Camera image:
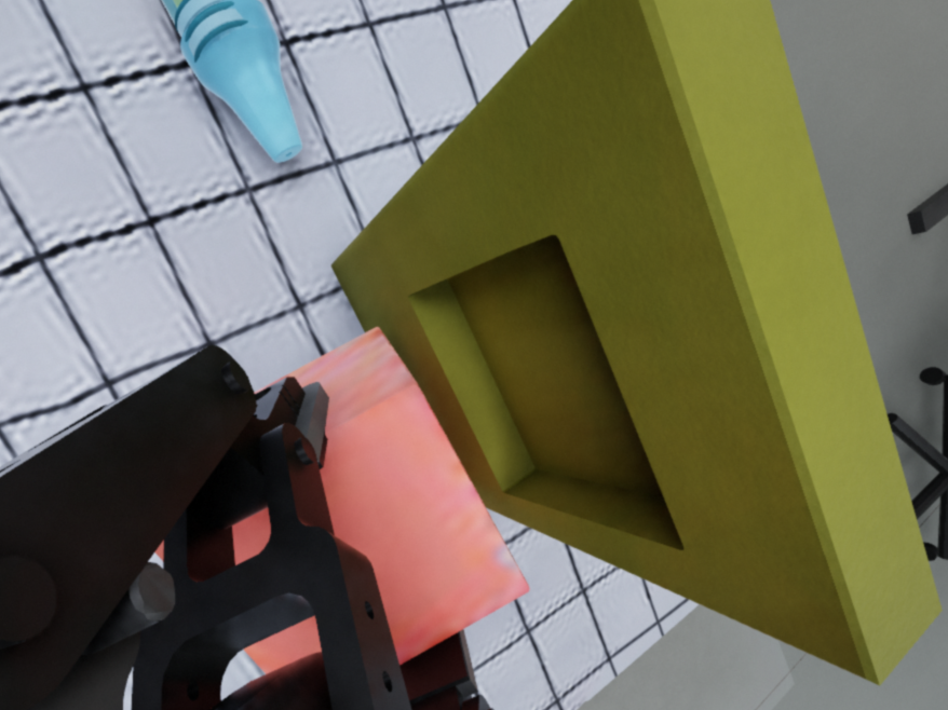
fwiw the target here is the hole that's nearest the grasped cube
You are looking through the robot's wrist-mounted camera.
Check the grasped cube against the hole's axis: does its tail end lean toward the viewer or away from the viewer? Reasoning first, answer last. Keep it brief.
If it were straight, the grasped cube would be seen about 71° from end-on
It's seen about 88° from end-on
Its tail end leans 88 - 71 = 17° away from the viewer, so its leading end points toward the viewer
So: Away

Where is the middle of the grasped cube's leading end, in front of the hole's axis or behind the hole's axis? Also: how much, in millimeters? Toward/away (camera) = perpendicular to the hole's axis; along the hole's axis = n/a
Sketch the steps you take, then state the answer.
Leading end at x=446, y=444, hole at x=519, y=401
Gap along the axis ≈ 13.3 mm
Pushed straight in, it lands at x=479, y=422
Its miss has a component of 44.5 px away from the viewer
Scale that way ≈ 1.52 px/mm
Offset = 44.5 / 1.52 = 29.3 mm
So: Behind, 29.3 mm

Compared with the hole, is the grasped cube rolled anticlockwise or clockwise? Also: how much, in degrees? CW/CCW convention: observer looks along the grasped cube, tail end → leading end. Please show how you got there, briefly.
Across its leading end, its midline runs from x=393, y=345 to x=492, y=527
Matched to the hole, that would run from x=391, y=343 to x=497, y=535
So it's rolled about 9° clockwise
So: Clockwise, 9 degrees
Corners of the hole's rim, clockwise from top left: x=407, y=296, x=553, y=226, x=689, y=560, x=502, y=491
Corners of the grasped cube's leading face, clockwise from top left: x=378, y=325, x=417, y=376, x=535, y=597, x=462, y=480
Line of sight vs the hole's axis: 61 degrees
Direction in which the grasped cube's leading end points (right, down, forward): [0.87, -0.49, -0.01]
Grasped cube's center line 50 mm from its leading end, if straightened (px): x=306, y=535
